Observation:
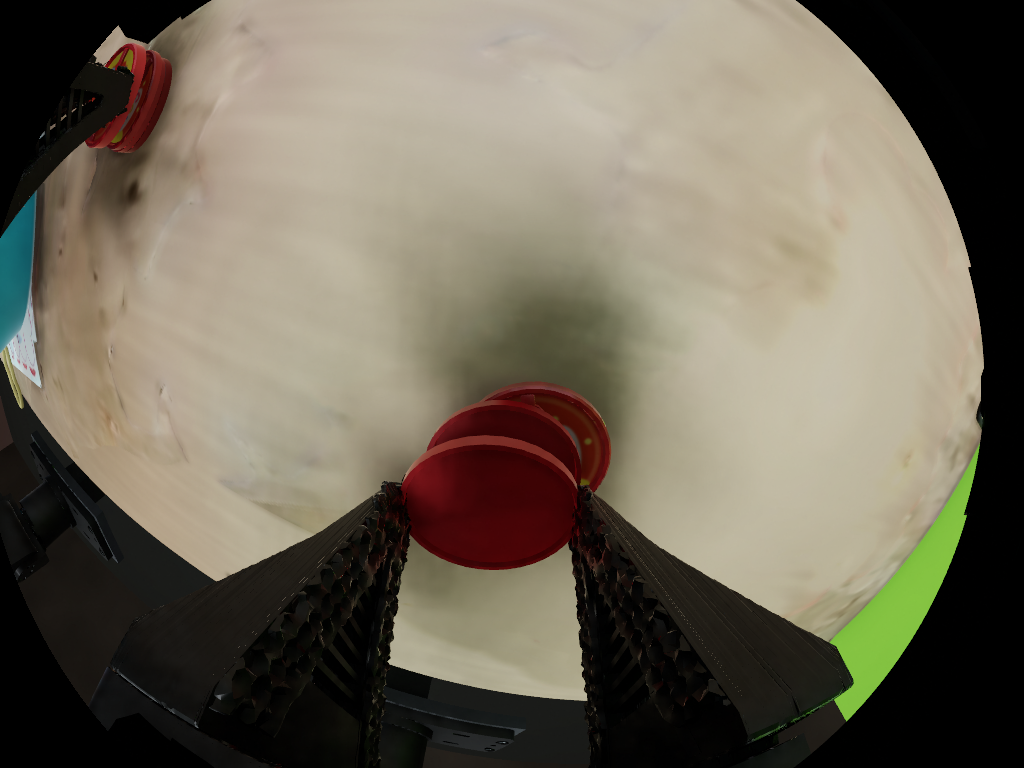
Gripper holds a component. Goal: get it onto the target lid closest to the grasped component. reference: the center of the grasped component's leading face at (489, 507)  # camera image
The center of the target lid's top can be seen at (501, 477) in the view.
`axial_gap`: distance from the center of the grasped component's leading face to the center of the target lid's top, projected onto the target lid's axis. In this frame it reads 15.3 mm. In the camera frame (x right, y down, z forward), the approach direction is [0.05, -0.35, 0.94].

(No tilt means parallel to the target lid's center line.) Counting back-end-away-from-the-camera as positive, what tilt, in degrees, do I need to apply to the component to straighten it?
-6 degrees
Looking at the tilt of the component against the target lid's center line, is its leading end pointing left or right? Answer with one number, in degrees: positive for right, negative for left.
-4
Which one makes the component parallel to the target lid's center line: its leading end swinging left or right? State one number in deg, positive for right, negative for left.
4
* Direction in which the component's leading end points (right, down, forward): [-0.01, -0.45, 0.90]
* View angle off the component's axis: 46°
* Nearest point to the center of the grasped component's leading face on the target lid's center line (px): (497, 508)
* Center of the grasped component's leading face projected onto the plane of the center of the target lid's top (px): (494, 476)
